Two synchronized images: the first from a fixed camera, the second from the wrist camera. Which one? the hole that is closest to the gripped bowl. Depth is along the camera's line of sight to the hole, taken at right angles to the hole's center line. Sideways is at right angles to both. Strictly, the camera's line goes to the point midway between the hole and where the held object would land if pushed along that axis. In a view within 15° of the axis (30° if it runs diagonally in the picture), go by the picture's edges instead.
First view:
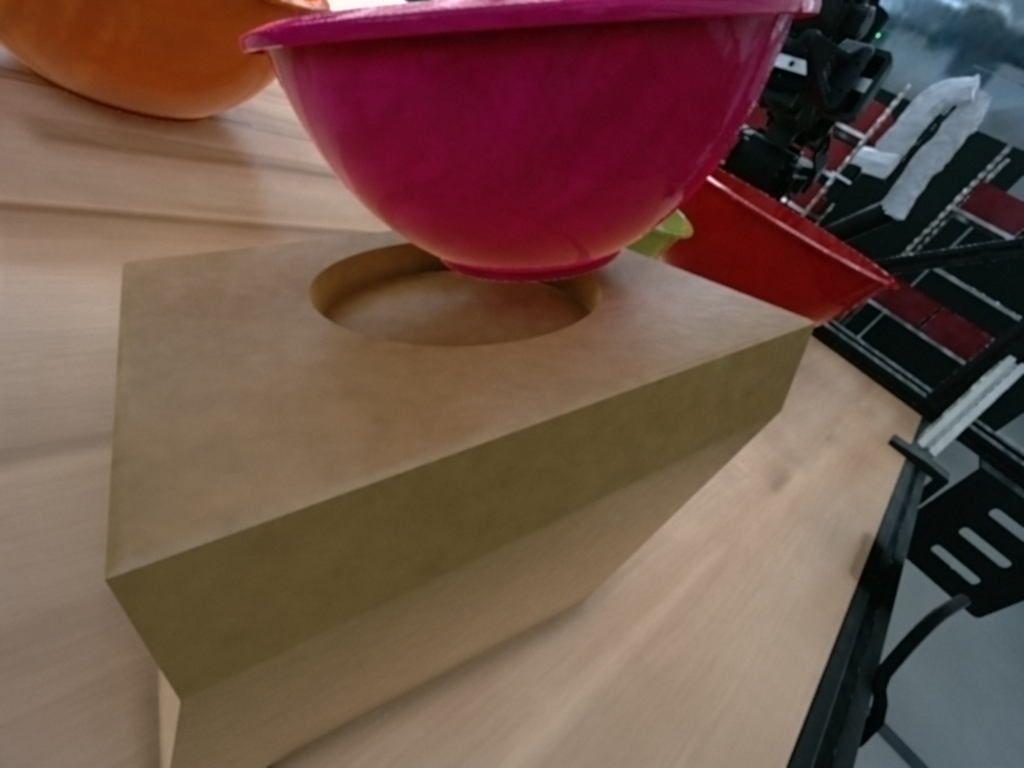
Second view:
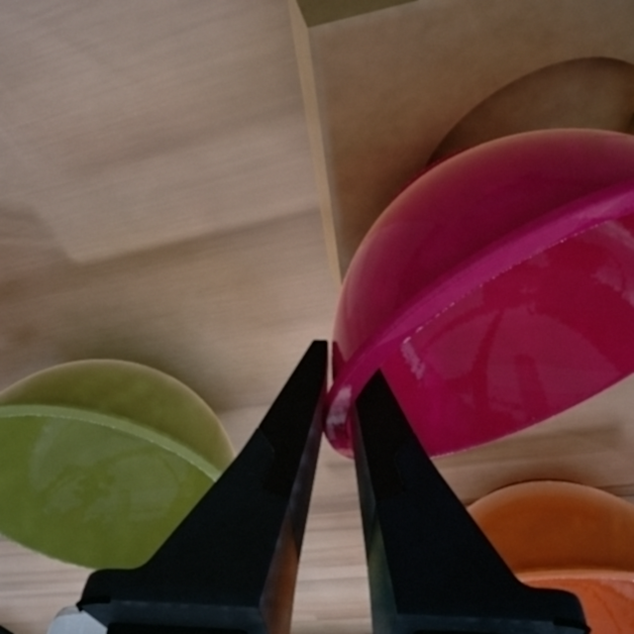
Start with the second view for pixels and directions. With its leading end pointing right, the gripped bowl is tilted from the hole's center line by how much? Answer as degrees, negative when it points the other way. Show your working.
Leading end at (455, 212)
50 mm back along its center line: (545, 353)
If it were straight, that would be at (528, 356)
The difference has a component of 15.3 px right
At about 4.2 px/mm, that's 15.3 / 4.2 = 3.6 mm
Its tail end leans asin(3.6 / 50) = 4° that way, so its leading end points left
Answer: -4
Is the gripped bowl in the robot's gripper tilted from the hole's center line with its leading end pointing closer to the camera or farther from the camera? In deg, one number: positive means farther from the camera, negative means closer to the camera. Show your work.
Leading end at (455, 212)
50 mm back along its center line: (545, 353)
If it were straight, that would be at (528, 356)
The difference has a component of 4.8 px farther from the camera
At about 1.59 px/mm, that's 4.8 / 1.59 = 3.0 mm
Its tail end leans asin(3.0 / 50) = 3° that way, so its leading end points closer to the camera
Answer: -3
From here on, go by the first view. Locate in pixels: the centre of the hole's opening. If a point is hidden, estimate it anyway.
(459, 280)
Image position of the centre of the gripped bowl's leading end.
(530, 247)
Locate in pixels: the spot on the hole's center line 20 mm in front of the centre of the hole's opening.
(457, 198)
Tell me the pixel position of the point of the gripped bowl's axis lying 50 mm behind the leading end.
(522, 27)
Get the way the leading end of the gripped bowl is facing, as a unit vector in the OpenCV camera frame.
[0.05, 0.83, 0.55]
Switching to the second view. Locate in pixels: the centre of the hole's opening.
(532, 171)
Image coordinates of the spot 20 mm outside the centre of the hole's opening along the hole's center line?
(564, 220)
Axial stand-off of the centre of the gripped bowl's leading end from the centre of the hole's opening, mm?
4.0 mm
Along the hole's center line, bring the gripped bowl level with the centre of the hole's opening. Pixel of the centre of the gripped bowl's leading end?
(450, 203)
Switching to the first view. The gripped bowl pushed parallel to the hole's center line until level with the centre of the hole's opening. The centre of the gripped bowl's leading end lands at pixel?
(529, 261)
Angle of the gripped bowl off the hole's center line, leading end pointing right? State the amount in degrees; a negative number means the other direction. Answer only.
5
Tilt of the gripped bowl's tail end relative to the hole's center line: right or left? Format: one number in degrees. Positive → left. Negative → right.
5
